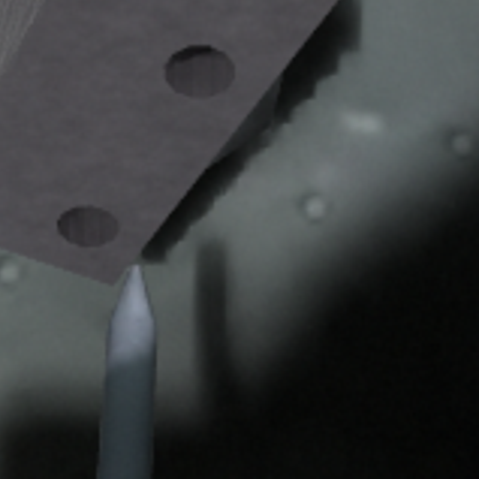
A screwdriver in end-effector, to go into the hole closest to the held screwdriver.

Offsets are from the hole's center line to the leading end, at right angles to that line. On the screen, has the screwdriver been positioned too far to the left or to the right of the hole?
It has been positioned too far to the left.
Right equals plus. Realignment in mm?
6.3 mm
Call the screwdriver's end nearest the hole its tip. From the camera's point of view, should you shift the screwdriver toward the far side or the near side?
The near side
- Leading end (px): x=135, y=267
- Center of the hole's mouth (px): x=199, y=72
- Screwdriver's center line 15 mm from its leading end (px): x=130, y=386
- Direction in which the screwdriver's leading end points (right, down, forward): [0.03, -0.84, 0.55]
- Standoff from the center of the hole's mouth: 27.3 mm
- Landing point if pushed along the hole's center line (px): x=144, y=81
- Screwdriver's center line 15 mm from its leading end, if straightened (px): x=130, y=386
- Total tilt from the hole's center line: 0°
